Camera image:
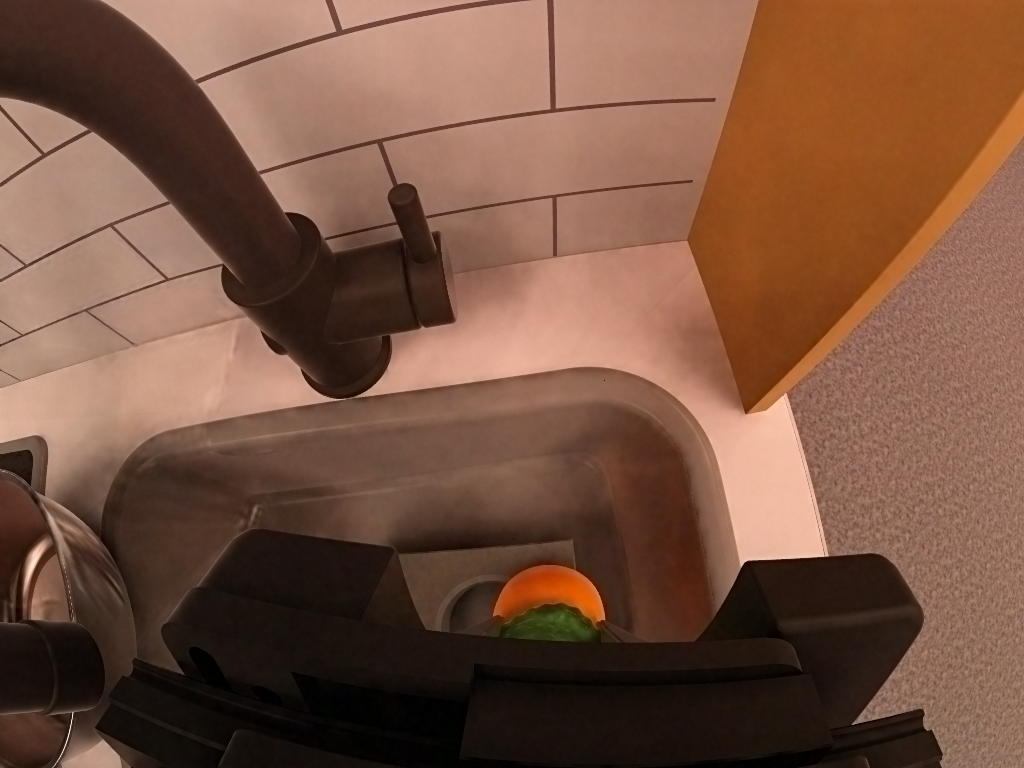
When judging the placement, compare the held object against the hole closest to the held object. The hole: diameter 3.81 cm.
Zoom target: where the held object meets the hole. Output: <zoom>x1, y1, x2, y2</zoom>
<zoom>350, 420, 680, 750</zoom>
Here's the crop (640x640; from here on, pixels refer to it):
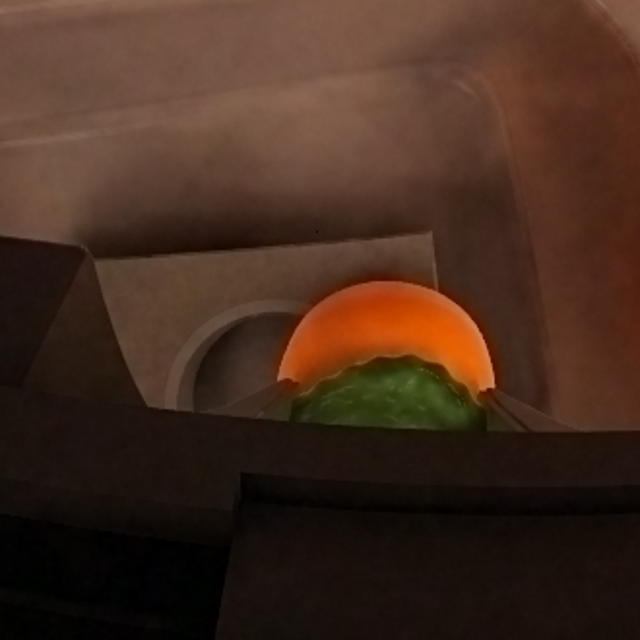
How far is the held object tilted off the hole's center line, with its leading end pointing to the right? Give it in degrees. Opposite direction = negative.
1
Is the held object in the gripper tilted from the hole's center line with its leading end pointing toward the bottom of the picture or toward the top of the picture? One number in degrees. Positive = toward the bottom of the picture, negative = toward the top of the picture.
-14
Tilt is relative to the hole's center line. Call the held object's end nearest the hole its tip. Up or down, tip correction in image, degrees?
Down 14°
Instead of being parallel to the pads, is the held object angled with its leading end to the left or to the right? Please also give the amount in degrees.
1 degree right
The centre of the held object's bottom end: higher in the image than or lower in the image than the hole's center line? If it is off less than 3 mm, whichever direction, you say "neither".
Higher
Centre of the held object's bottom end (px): (387, 375)
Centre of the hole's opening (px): (276, 409)
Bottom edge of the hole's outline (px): (275, 506)
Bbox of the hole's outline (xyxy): [177, 311, 377, 506]
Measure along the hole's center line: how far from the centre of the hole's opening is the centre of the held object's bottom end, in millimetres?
Hard to tell from nearly end-on: roughly 0 to 18 mm. A side view would help.
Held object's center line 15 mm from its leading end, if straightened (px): (386, 380)
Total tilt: 15 degrees
